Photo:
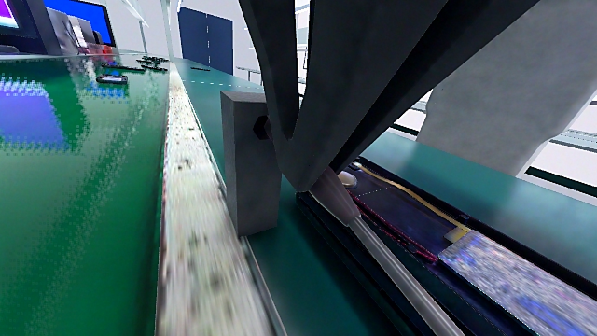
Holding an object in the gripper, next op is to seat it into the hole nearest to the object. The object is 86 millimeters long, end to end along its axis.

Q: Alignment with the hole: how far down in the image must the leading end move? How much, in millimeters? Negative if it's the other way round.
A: 1
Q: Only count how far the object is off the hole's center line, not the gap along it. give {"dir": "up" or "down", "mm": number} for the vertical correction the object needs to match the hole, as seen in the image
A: {"dir": "down", "mm": 1}
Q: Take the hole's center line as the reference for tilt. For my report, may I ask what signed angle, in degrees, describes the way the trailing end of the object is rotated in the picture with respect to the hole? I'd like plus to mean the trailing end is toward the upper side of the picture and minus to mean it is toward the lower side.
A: -10°
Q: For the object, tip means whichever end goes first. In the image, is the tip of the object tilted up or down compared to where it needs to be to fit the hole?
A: up
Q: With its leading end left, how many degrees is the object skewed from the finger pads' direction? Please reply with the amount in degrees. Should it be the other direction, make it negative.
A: 0
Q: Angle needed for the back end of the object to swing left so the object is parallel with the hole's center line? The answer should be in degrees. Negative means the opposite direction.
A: -1
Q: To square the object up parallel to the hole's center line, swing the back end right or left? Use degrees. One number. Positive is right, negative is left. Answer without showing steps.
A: 1
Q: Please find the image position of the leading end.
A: (272, 124)
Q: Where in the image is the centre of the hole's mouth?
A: (265, 127)
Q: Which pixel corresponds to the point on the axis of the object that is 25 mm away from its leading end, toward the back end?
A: (300, 157)
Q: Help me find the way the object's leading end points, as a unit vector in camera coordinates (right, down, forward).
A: [-0.47, -0.61, 0.64]
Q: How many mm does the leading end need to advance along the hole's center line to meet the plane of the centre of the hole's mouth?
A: 1 mm
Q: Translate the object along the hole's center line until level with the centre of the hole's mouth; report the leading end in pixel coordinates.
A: (271, 123)
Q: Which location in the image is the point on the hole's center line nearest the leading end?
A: (266, 128)
